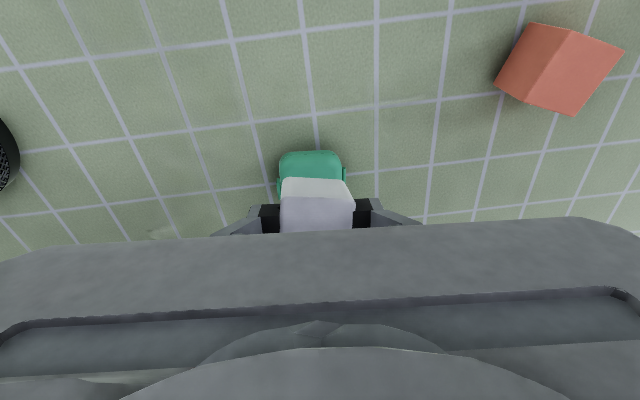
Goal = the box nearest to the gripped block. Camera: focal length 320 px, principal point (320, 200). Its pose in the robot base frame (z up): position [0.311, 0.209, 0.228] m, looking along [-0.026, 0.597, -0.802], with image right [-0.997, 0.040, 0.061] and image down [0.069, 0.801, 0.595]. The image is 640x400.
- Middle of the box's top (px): (312, 194)
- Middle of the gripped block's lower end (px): (312, 204)
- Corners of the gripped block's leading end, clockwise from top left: (282, 174), (345, 179), (339, 232), (280, 228)
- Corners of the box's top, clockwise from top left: (281, 165), (339, 161), (339, 219), (289, 222)
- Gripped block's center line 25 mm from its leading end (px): (312, 228)
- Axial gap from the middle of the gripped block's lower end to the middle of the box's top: 32 mm
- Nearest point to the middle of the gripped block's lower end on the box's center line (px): (315, 226)
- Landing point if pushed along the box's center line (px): (310, 173)
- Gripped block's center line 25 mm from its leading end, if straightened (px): (314, 236)
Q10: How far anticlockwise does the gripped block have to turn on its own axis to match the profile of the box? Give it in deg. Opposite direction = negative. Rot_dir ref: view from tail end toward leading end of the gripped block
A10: 7.4
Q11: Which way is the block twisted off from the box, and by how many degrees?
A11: Clockwise, 7.4°
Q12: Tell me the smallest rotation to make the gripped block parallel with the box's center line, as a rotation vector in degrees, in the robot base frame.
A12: [-11, -2, 0]
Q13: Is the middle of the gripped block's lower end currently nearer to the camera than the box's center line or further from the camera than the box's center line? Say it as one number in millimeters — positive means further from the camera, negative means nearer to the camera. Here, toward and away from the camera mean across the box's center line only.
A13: -16
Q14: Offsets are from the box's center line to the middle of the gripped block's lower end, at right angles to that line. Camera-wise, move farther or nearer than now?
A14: Farther
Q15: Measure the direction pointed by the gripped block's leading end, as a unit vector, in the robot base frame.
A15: [-0.03, 0.20, -0.98]
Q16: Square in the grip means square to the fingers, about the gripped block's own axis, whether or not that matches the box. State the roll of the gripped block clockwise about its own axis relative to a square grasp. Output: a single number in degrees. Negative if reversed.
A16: 7.3
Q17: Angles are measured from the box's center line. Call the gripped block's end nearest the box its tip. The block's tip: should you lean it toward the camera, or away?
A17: toward
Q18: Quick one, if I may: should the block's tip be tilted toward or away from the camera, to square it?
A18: Toward
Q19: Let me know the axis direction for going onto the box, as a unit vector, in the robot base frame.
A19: [0.00, 0.00, -1.00]
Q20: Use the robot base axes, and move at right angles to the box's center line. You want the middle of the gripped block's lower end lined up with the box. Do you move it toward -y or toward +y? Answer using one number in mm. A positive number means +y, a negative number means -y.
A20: 16
